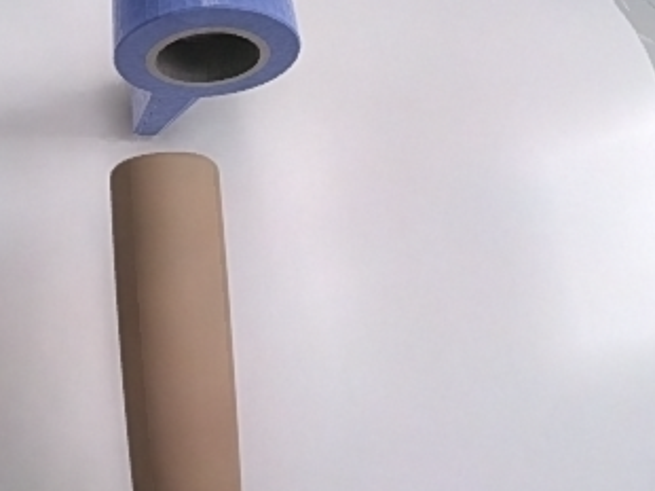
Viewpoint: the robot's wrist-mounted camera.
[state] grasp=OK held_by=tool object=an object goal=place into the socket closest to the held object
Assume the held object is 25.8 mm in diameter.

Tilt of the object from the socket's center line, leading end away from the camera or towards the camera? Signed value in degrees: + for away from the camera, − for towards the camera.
-2
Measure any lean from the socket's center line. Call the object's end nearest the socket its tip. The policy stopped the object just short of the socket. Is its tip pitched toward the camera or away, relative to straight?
Its tip is pitched toward the camera.
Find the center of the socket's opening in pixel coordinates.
(207, 59)
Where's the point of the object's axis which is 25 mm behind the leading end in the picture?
(170, 269)
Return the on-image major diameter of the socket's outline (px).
106
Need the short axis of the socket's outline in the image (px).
49
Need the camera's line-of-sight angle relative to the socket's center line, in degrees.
62
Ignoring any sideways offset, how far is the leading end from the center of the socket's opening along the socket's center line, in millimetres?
27.0 mm
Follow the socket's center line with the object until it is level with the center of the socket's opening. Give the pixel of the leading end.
(157, 63)
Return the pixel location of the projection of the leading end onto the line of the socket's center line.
(217, 160)
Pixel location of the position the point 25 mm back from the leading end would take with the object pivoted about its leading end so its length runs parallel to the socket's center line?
(171, 269)
